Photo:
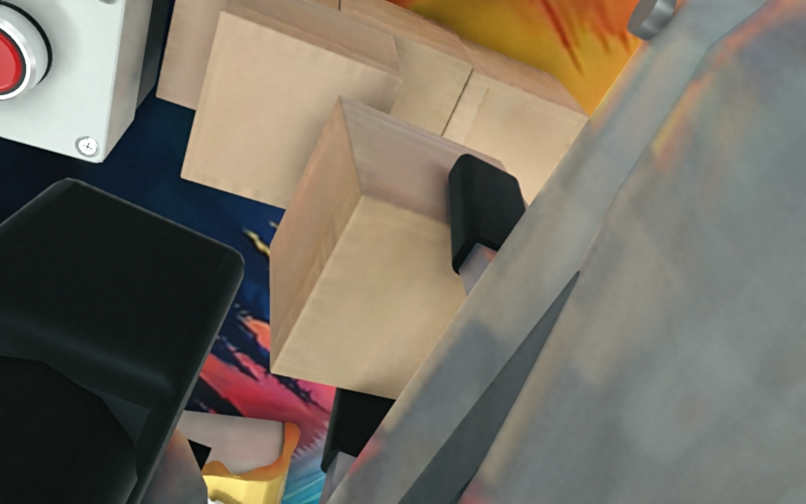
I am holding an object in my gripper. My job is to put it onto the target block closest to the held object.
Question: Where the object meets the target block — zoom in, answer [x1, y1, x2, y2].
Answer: [180, 0, 630, 450]
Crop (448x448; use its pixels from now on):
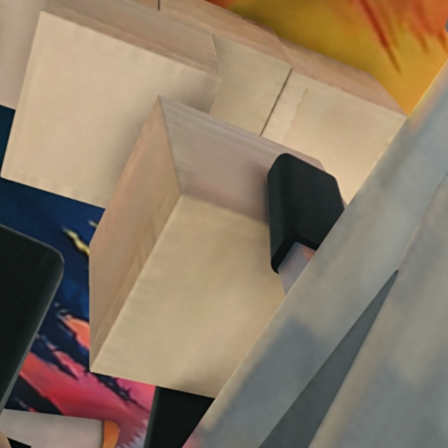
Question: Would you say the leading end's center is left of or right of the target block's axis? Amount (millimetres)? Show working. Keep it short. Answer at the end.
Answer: Leading end at (203, 202), target block at (225, 113)
Gap along the axis ≈ 71.7 mm
Pushed straight on, it lands at (194, 121)
Its miss has a component of 32.5 px left
Scale that way ≈ 2.34 px/mm
Offset = 32.5 / 2.34 = 13.9 mm
=> Left, 13.9 mm
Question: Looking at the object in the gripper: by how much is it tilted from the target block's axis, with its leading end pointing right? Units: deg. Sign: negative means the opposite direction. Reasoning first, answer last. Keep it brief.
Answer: Leading end at (203, 202)
50 mm back along its center line: (230, 298)
If it were straight, that would be at (213, 293)
The difference has a component of 15.6 px right
At about 3.71 px/mm, that's 15.6 / 3.71 = 4.2 mm
Its back end leans asin(4.2 / 50) = 5° that way, so its leading end points left
=> -5
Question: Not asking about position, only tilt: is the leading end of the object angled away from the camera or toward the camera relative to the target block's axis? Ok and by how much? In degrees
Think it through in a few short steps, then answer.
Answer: Leading end at (203, 202)
50 mm back along its center line: (230, 298)
If it were straight, that would be at (213, 293)
The difference has a component of 8.6 px away from the camera
At about 2.93 px/mm, that's 8.6 / 2.93 = 2.9 mm
Its back end leans asin(2.9 / 50) = 3° that way, so its leading end points toward the camera
=> Toward, 3 deg
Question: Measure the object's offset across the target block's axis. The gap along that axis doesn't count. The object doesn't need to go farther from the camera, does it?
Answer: No, it doesn't.
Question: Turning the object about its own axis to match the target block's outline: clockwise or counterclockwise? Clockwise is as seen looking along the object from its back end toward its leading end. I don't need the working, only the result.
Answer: Counterclockwise
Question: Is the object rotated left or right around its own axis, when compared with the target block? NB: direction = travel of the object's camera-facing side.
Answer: Right
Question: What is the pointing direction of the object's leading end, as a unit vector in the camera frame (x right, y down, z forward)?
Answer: [-0.17, -0.58, 0.79]
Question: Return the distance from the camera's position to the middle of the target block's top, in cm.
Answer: 27.5 cm
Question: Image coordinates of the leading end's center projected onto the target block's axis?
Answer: (243, 192)
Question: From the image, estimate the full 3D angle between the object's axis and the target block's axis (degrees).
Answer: 6 deg
